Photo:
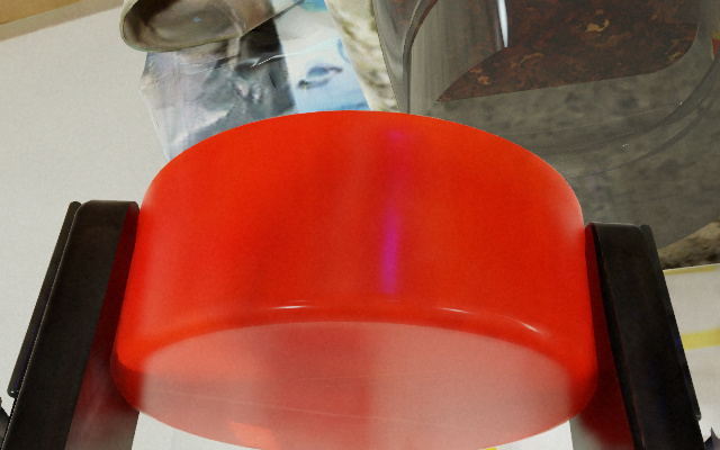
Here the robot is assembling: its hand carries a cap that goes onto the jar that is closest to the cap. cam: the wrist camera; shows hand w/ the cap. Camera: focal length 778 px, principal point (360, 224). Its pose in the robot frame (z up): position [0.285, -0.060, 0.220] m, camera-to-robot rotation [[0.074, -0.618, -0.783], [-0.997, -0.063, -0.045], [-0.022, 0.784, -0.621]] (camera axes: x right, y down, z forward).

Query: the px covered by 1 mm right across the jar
7.4
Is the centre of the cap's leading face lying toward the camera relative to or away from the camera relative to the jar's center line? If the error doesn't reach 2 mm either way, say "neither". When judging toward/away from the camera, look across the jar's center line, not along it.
Toward
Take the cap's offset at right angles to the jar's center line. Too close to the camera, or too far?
Too close.
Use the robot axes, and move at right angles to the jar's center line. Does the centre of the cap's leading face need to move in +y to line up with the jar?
No
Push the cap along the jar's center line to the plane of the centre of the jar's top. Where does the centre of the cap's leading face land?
(362, 162)
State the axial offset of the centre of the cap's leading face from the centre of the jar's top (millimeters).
14 mm
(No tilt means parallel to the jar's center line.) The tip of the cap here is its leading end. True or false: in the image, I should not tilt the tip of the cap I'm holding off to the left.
False
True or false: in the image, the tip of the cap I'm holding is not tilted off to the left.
True
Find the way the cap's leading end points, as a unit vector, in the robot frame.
[0.15, 0.00, -0.99]
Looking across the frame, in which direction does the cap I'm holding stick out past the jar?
To the left.
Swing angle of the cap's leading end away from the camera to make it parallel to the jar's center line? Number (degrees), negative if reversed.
9
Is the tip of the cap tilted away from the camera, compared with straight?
No
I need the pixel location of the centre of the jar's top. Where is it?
(586, 166)
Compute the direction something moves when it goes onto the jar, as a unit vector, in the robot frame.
[0.00, 0.00, -1.00]
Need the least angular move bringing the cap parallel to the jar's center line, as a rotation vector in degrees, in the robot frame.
[0, 9, 0]
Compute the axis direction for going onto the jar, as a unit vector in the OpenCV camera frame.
[0.02, -0.78, 0.62]
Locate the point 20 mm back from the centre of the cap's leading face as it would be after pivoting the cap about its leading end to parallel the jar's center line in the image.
(356, 379)
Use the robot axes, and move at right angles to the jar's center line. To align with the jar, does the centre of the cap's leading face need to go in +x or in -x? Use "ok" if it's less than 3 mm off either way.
ok
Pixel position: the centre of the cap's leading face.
(360, 239)
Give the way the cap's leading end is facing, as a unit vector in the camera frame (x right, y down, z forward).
[0.03, -0.87, 0.49]
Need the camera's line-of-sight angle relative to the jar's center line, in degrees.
49 degrees
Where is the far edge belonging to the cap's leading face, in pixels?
(392, 321)
